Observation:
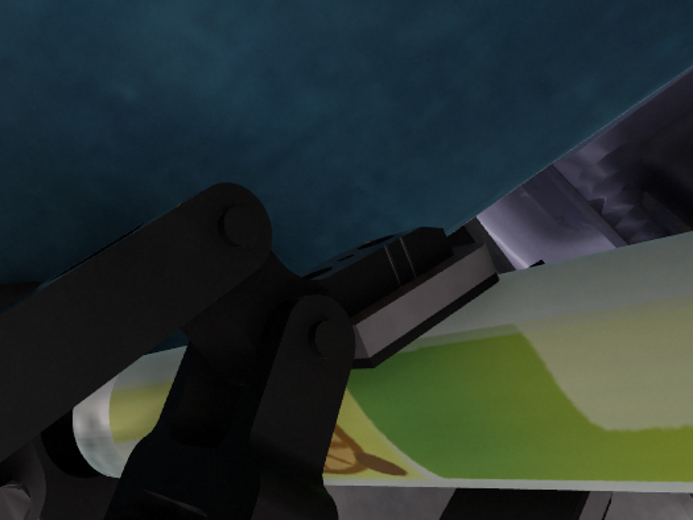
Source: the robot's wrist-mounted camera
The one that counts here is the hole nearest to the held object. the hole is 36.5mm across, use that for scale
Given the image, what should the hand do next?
Swing the held object's tail end 3.4 degrees toward the bottom of the picture and 3.4 degrees nearer to the camera, pivoting on its leading end. Shift the held object 3 mm nearer to the camera. Then slide it straight in.
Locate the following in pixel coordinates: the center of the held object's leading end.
[115, 419]
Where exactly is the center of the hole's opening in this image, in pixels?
[89, 420]
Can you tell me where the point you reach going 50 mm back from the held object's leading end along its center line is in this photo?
[227, 407]
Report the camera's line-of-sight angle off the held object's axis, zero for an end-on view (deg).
36.1 degrees
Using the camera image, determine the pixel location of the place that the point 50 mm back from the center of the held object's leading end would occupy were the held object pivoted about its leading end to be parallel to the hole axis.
[219, 419]
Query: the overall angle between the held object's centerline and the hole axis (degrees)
4.8 degrees
